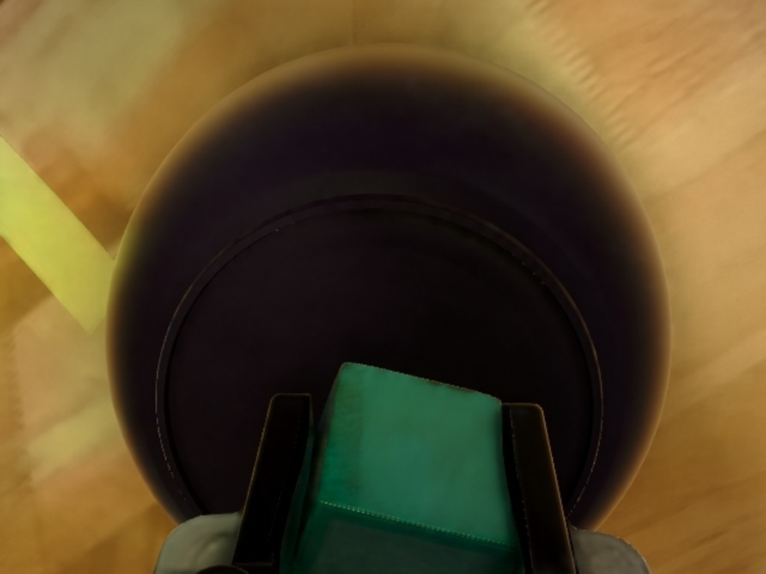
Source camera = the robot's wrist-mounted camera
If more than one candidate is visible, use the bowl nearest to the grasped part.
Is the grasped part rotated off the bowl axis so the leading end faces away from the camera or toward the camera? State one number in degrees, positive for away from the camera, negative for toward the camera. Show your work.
If it were straight, the grasped part would be seen about 27° from end-on
It's seen about 45° from end-on
Its back end leans 45 - 27 = 18° away from the camera, so its leading end points toward the camera
Answer: -18

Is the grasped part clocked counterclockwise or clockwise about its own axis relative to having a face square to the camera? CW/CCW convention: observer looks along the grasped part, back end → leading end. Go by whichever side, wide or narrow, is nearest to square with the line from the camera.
Clockwise

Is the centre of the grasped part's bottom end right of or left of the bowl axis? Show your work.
Leading end at (405, 420), bowl at (375, 417)
Gap along the axis ≈ 23.7 mm
Pushed straight on, it lands at (407, 373)
Its miss has a component of 27.5 px right
Scale that way ≈ 4.31 px/mm
Offset = 27.5 / 4.31 = 6.4 mm
Answer: Right

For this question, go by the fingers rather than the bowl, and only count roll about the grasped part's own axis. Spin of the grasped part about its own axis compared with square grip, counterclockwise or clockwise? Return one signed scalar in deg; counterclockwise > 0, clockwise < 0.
-16

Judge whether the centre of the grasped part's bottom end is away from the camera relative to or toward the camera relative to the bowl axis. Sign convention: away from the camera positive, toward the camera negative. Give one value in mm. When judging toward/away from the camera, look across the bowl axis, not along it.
-11.9

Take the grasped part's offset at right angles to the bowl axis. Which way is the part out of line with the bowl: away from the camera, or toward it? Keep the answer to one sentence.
It is out of line toward the camera.

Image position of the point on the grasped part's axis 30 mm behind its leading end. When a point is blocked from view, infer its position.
(399, 551)

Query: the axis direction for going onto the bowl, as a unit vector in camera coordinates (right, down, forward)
[0.05, -0.28, 0.96]

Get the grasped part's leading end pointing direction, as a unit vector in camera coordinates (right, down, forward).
[0.06, -0.57, 0.82]
